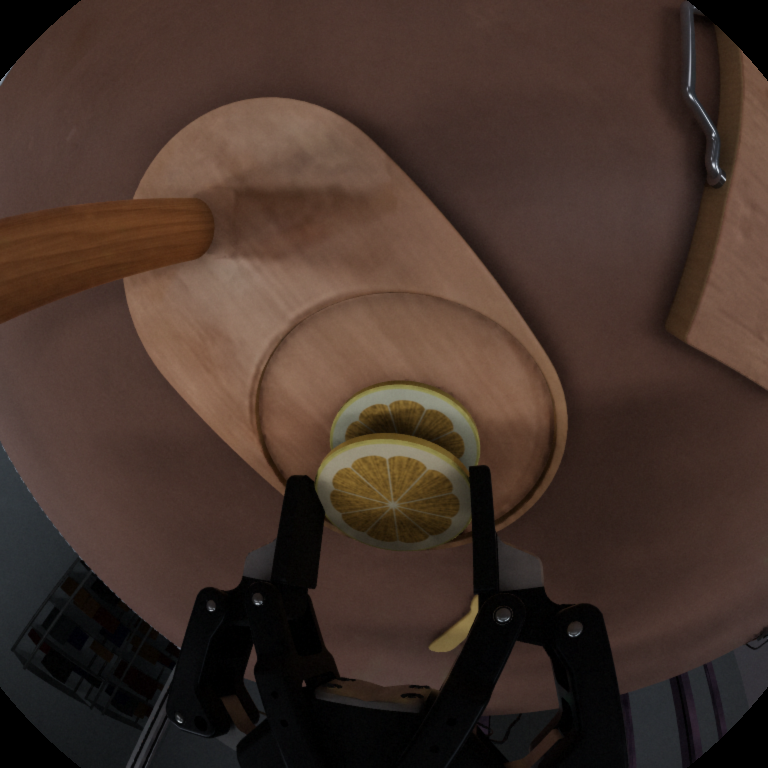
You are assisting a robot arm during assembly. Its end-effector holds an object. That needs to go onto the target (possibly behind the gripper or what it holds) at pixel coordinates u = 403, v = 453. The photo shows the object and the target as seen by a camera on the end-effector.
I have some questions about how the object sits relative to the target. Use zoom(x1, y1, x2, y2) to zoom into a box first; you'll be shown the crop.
zoom(250, 310, 540, 600)
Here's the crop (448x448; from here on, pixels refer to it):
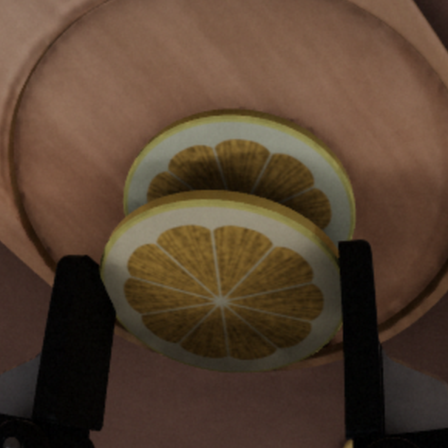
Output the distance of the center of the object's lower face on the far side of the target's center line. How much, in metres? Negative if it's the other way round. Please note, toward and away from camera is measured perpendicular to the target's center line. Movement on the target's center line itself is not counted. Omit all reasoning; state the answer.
0.0089
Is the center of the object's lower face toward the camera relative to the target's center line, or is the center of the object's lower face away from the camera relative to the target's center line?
Away
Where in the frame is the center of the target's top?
(237, 222)
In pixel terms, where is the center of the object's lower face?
(223, 288)
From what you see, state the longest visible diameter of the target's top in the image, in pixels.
234
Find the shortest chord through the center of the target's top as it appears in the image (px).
182
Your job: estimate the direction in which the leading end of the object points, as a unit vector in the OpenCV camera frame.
[0.16, -0.46, 0.88]
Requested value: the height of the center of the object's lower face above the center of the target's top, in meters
0.0146
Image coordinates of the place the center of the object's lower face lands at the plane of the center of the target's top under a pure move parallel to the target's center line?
(231, 248)
